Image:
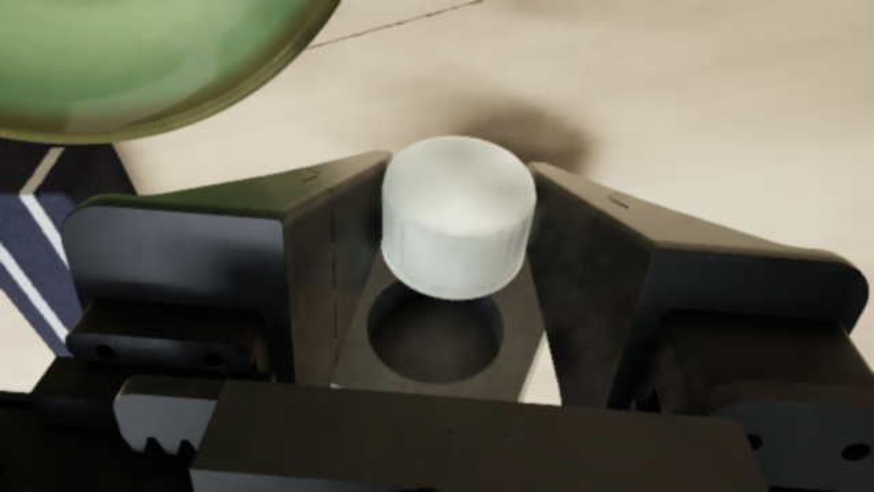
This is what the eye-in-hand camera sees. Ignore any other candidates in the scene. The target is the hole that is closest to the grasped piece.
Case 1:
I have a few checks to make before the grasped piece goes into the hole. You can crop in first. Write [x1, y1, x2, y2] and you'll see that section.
[330, 160, 650, 480]
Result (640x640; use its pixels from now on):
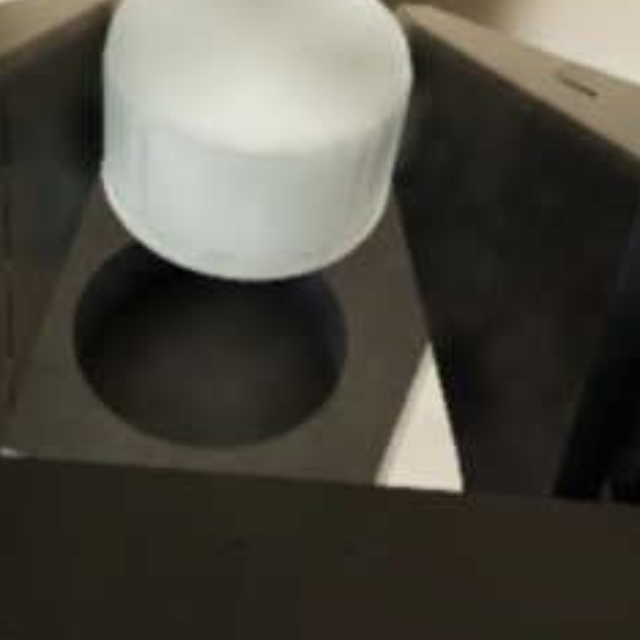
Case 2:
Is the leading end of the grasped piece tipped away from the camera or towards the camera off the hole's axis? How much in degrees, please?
1° away
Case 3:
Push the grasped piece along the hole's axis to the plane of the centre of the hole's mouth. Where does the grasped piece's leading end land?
(227, 343)
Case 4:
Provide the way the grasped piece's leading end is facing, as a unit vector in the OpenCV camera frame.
[-0.06, 0.68, 0.74]
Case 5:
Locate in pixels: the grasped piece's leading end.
(245, 169)
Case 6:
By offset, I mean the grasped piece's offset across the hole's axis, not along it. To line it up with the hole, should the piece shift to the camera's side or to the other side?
the other side
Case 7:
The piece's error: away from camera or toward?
Toward the camera.
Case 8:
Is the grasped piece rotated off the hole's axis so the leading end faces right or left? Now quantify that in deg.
0°
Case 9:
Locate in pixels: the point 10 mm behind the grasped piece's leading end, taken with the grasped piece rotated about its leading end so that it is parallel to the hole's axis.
(252, 106)
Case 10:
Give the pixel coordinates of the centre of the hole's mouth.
(210, 329)
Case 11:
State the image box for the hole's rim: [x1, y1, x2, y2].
[72, 226, 346, 448]
